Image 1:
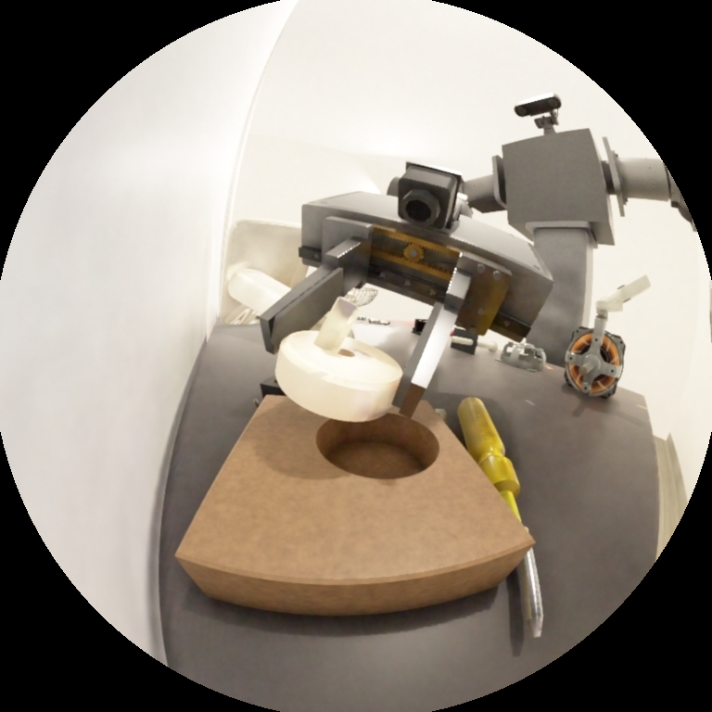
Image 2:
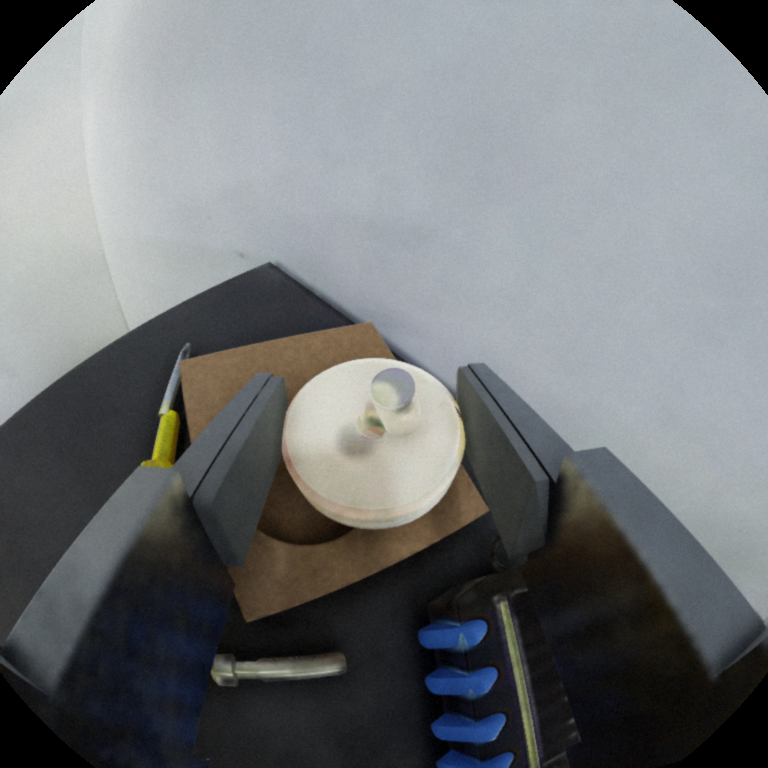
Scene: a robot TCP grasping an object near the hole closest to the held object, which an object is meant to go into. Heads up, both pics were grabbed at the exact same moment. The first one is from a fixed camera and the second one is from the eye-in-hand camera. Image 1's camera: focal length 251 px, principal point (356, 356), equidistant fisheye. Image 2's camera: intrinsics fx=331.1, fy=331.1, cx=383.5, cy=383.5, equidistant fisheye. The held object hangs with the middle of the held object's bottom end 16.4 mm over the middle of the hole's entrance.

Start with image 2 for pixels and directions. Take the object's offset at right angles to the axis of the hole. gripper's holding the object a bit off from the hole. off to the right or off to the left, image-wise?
to the right
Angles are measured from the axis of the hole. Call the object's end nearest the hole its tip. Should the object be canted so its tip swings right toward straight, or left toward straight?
Left
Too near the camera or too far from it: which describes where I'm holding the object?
Too far from it.
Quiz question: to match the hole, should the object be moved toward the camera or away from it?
Toward it
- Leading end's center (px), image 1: (335, 385)
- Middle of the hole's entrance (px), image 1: (378, 438)
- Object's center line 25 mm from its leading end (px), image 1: (356, 314)
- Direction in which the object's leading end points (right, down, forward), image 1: [-0.29, 0.90, 0.32]
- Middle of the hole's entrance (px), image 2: (303, 470)
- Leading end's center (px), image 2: (374, 449)
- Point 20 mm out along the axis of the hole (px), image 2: (306, 437)
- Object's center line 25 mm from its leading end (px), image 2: (369, 387)
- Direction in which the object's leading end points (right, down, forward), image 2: [0.00, 0.62, 0.78]
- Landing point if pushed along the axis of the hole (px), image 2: (361, 474)
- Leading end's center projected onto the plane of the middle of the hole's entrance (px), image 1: (333, 427)
